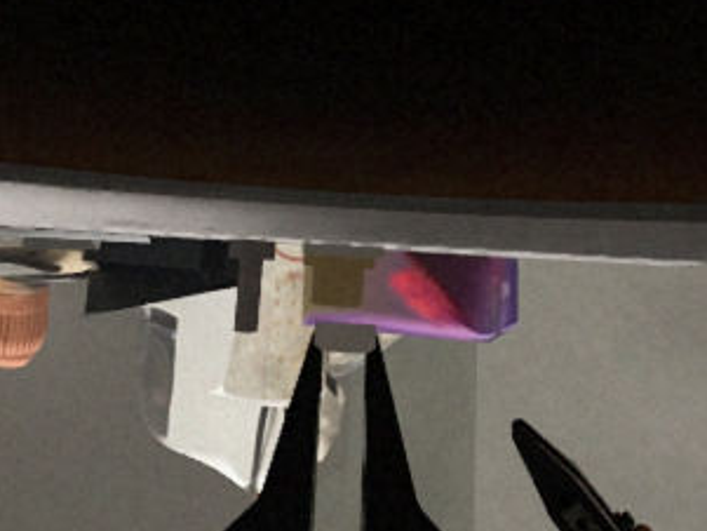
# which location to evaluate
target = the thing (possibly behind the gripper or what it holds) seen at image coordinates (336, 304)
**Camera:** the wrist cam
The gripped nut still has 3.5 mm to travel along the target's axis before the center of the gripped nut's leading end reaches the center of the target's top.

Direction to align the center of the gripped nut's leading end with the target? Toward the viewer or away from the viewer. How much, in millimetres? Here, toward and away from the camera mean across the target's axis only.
Hard to tell from this view: probably between 8.0 mm toward and 11.0 mm away. A closer look or another angle would help.
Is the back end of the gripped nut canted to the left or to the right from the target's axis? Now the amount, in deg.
right, 0.7 deg
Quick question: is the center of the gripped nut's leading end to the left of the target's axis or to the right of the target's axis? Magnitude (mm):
right, 1.9 mm
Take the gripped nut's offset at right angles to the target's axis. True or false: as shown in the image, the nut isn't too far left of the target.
True
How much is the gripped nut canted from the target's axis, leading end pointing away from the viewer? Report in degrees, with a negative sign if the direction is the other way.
8.3
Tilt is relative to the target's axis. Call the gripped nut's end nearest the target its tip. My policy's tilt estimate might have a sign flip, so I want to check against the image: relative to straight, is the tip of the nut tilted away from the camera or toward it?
The tip is tilted away from the camera.
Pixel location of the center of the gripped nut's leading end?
x=345, y=323
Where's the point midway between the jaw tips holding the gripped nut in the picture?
x=345, y=321
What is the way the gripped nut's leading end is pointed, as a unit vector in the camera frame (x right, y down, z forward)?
[0.05, -0.95, 0.30]
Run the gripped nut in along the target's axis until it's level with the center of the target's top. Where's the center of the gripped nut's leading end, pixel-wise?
x=346, y=304
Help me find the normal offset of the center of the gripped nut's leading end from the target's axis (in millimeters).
1.9 mm
